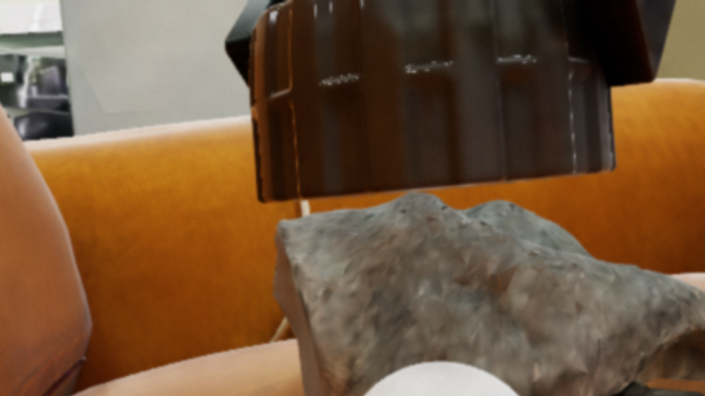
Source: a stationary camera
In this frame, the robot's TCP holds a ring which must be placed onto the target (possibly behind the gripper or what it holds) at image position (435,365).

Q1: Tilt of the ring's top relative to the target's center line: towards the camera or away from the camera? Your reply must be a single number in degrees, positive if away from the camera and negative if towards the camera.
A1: 1

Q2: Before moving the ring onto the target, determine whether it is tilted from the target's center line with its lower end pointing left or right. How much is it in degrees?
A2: 0 deg

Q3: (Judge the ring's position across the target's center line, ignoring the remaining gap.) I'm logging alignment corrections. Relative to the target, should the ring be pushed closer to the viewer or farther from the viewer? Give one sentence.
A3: It should be pushed closer to the viewer.

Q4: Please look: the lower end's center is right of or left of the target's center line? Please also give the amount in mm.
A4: Right, 1 mm

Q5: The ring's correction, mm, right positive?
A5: -1 mm
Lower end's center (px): (430, 190)
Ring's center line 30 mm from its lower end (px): (418, 18)
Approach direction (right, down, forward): [0.09, 0.99, 0.11]
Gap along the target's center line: 31 mm
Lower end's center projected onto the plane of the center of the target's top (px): (441, 362)
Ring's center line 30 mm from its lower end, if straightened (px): (418, 17)
